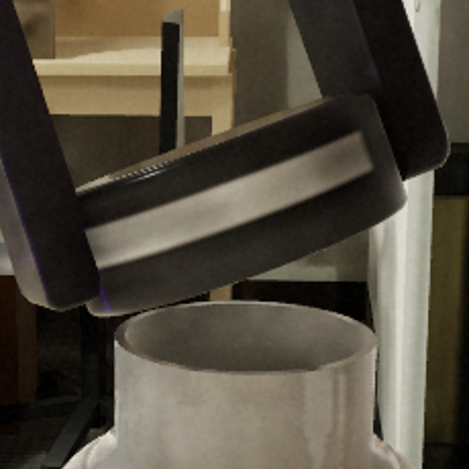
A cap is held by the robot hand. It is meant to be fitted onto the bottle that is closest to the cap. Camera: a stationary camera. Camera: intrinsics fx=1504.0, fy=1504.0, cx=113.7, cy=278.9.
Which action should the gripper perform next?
Swing the cap's tail end 20.6° right and 6.7° towards the camera, pivoting on its leading end. Then slide it straight on.
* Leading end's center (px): (247, 257)
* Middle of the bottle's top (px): (244, 335)
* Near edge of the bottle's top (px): (243, 375)
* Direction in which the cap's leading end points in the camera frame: [0.34, 0.93, 0.09]
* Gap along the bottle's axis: 9.8 mm
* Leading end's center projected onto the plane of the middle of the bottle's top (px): (246, 336)
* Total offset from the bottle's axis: 0.6 mm
